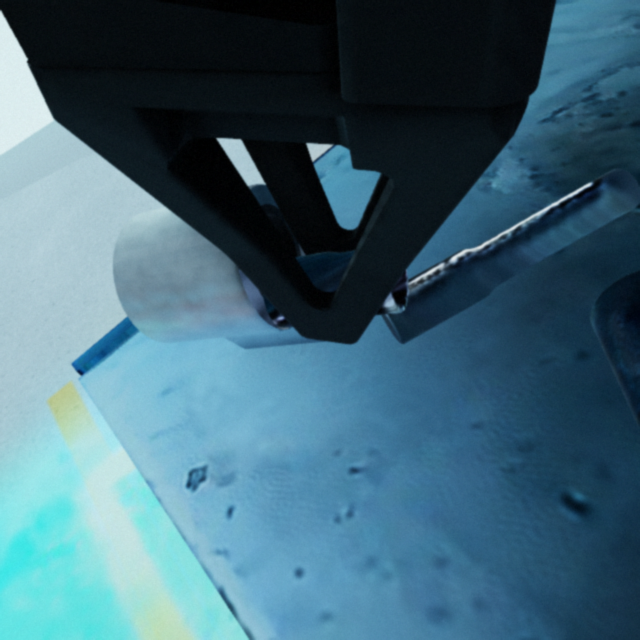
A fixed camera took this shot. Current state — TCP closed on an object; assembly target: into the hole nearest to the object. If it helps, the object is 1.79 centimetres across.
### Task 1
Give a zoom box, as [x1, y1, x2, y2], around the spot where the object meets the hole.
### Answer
[120, 180, 410, 470]
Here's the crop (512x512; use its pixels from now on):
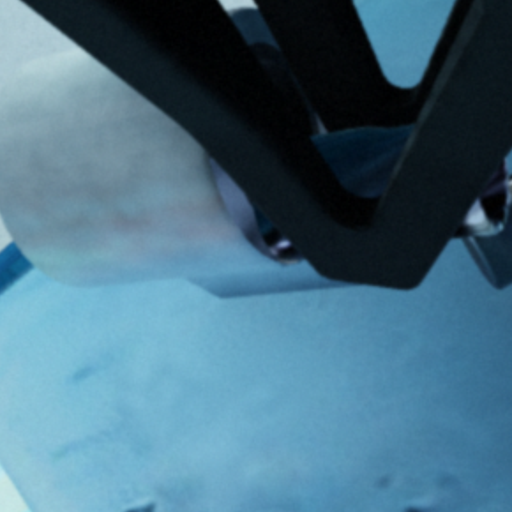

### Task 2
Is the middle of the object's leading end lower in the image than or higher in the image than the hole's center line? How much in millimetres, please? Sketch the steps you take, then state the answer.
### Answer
Leading end at (283, 201), hole at (277, 136)
Gap along the axis ≈ 0.4 mm
Pushed straight in, it lands at (281, 202)
Its miss has a component of 65.1 px down in the image
Scale that way ≈ 6.67 px/mm
Offset = 65.1 / 6.67 = 9.8 mm
So: 9.8 mm lower

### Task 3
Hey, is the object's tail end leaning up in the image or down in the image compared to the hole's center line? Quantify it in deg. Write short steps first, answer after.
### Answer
Leading end at (283, 201)
10 mm back along its center line: (342, 193)
If it were straight, that would be at (343, 193)
The difference has a component of 0.4 px down in the image
At about 6.9 px/mm, that's 0.4 / 6.9 = 0.1 mm
Its tail end leans asin(0.1 / 10) = 1° that way, so its leading end points up in the image
So: 1° down

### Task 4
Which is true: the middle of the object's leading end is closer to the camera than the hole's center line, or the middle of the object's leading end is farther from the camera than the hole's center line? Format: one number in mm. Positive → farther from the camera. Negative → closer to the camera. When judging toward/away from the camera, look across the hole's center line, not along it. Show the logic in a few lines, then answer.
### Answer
Leading end at (283, 201), hole at (277, 136)
Gap along the axis ≈ 0.4 mm
Pushed straight in, it lands at (281, 202)
Its miss has a component of 6.7 px closer to the camera
Scale that way ≈ 3.29 px/mm
Offset = 6.7 / 3.29 = 2.0 mm
So: -2.0

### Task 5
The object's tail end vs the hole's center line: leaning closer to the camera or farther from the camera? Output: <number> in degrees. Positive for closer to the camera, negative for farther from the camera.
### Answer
1

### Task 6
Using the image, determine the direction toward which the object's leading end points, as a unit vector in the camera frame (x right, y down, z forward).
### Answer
[-0.89, 0.09, 0.45]

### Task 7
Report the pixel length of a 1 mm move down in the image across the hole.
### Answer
6.7

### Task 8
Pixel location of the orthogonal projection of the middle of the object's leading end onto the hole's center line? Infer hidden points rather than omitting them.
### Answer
(279, 136)
